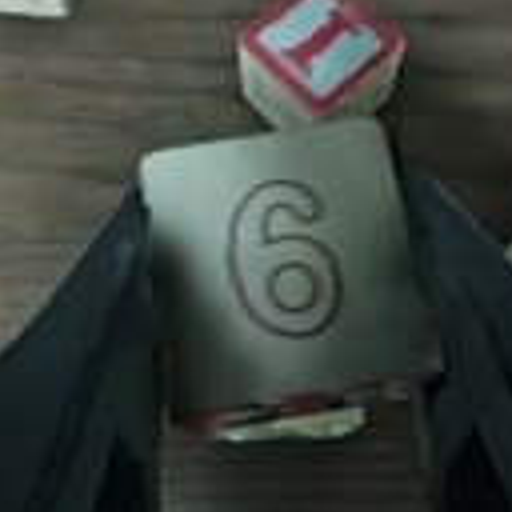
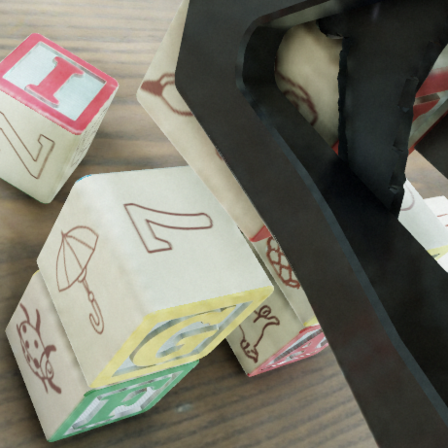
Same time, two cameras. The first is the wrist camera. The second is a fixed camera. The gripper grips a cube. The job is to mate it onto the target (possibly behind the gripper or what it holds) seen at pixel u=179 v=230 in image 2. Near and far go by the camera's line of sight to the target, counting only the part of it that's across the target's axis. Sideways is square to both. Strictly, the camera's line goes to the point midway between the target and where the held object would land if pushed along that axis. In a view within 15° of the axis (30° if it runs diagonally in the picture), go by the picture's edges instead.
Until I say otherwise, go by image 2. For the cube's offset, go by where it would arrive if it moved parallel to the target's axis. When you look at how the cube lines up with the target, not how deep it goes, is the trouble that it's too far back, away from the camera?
Yes
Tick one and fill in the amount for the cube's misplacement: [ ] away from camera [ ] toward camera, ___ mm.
Away from camera, 2 mm
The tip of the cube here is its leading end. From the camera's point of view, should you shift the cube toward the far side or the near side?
The near side
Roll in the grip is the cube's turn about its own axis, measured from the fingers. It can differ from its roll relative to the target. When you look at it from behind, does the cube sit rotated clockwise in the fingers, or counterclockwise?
counterclockwise
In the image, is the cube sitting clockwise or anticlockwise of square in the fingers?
anticlockwise
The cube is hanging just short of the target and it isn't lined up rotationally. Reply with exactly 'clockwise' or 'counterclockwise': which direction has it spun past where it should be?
counterclockwise
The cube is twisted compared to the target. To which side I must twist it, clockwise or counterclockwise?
Clockwise
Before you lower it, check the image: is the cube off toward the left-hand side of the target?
No
